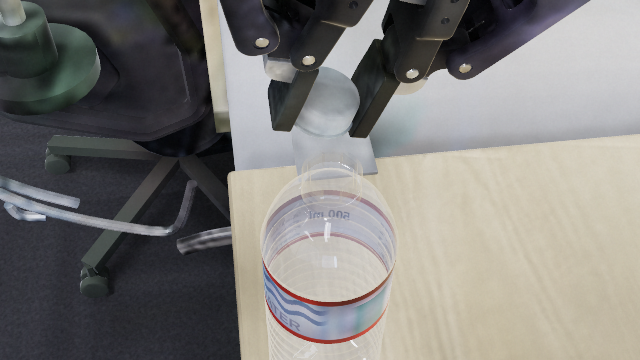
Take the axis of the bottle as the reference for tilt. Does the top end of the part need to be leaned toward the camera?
No
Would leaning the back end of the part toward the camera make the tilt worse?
Yes
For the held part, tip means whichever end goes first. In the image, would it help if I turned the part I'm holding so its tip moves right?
Yes
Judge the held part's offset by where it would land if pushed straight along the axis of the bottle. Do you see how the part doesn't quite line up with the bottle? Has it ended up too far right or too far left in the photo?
It's ended up too far left.
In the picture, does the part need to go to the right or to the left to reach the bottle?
It needs to go to the right.
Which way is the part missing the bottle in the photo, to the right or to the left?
It's missing it to the left.
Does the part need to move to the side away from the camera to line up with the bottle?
No
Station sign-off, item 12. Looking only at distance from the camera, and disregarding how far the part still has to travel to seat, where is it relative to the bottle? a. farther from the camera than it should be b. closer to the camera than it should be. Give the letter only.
a
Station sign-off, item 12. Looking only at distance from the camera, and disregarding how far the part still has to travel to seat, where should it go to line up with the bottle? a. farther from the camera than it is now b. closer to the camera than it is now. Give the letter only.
b
